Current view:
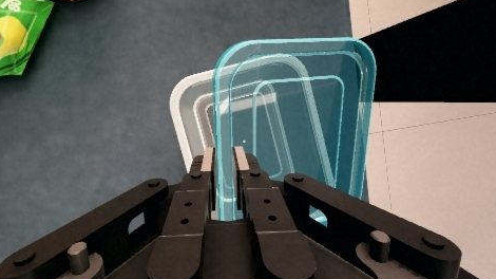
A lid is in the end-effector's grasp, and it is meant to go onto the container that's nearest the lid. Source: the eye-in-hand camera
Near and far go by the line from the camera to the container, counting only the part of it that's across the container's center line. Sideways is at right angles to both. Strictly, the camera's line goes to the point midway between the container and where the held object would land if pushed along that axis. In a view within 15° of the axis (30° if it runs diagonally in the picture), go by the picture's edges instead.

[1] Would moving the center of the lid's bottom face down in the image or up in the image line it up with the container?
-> down

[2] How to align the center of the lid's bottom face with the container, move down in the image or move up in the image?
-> down

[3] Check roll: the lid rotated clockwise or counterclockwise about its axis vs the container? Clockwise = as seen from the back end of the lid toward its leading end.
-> clockwise

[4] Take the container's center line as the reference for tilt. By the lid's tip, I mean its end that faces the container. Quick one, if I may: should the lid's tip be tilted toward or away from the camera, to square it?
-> Away

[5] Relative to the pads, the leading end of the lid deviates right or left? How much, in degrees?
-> left, 15°

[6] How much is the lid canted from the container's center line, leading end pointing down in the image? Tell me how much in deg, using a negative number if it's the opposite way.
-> -4

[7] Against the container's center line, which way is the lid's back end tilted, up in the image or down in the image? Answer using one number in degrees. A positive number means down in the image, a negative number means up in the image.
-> 4

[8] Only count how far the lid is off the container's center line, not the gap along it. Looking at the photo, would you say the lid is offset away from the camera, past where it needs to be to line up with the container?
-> Yes

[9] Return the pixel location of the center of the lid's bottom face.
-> [293, 144]

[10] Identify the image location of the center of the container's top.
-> [256, 151]

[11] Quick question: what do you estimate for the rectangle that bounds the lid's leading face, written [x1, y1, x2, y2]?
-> [209, 36, 370, 247]

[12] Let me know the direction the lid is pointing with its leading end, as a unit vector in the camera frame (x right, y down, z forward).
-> [-0.27, -0.23, 0.93]

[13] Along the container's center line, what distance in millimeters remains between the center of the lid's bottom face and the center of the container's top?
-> Hard to tell from this far: roughly 5 to 27 mm. A closer look would settle it.

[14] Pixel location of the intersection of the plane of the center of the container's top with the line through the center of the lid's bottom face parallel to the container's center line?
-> [283, 139]

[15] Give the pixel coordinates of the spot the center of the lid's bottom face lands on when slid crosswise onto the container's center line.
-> [263, 157]

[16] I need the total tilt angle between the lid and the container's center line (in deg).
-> 16°
